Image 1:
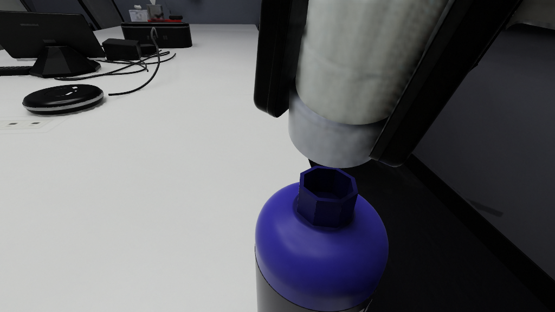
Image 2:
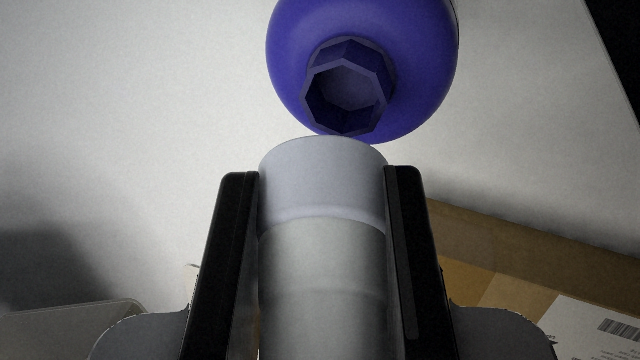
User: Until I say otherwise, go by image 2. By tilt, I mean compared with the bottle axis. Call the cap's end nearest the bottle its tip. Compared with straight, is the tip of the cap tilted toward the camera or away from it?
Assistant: The tip is tilted 19° toward the camera.
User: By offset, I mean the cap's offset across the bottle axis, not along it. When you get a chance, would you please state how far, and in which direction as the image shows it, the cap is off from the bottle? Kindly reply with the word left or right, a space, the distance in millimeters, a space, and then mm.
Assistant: right 1.5 mm
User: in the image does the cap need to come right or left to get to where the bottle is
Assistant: left
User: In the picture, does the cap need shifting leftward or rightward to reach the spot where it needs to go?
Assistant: It needs shifting leftward.
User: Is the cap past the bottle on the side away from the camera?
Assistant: Yes
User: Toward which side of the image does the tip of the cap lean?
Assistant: Left
